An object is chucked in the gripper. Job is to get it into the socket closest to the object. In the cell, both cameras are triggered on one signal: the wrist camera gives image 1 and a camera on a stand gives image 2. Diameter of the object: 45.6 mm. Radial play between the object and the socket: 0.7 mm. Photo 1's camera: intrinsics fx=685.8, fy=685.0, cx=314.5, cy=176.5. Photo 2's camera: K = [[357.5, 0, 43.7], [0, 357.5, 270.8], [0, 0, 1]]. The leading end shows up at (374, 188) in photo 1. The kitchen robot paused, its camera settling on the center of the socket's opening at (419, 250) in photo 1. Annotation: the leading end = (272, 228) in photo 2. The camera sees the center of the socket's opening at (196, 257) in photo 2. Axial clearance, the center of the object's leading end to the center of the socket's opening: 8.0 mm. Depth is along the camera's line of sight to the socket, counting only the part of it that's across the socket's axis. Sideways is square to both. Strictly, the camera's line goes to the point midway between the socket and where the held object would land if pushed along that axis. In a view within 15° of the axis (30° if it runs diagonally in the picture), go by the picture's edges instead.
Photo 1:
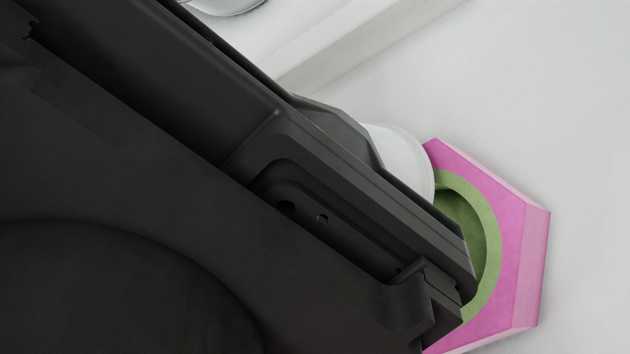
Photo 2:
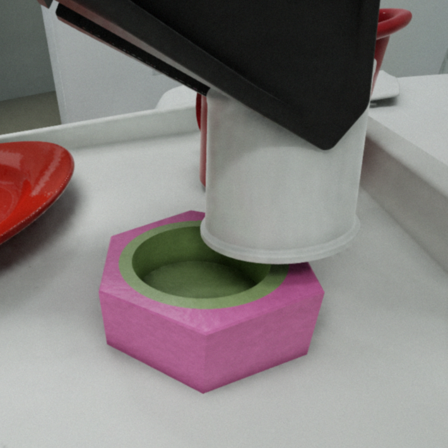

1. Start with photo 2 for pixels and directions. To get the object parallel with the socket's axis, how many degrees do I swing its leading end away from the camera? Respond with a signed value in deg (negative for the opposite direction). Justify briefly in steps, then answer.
Leading end at (272, 228)
30 mm back along its center line: (278, 141)
If it were straight, that would be at (286, 141)
The difference has a component of 0.8 px away from the camera
At about 1.1 px/mm, that's 0.8 / 1.1 = 0.7 mm
Its rear end leans asin(0.7 / 30) = 1° that way, so its leading end points towards the camera
=> 1
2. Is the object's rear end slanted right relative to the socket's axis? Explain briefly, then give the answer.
Leading end at (272, 228)
30 mm back along its center line: (278, 141)
If it were straight, that would be at (286, 141)
The difference has a component of 7.7 px left
At about 3.94 px/mm, that's 7.7 / 3.94 = 2.0 mm
Its rear end leans asin(2.0 / 30) = 4° that way, so its leading end points right
=> No
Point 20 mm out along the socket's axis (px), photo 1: (391, 246)
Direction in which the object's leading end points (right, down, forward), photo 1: [0.57, 0.08, 0.82]
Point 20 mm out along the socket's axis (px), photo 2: (198, 209)
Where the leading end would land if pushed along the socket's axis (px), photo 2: (269, 248)
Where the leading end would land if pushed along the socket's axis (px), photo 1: (385, 192)
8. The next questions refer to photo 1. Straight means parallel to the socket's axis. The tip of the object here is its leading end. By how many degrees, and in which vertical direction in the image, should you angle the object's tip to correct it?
4° down
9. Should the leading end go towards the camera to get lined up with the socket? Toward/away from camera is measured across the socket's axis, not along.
Yes
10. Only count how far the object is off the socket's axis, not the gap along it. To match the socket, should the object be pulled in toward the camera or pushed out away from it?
Pulled in
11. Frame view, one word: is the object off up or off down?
up
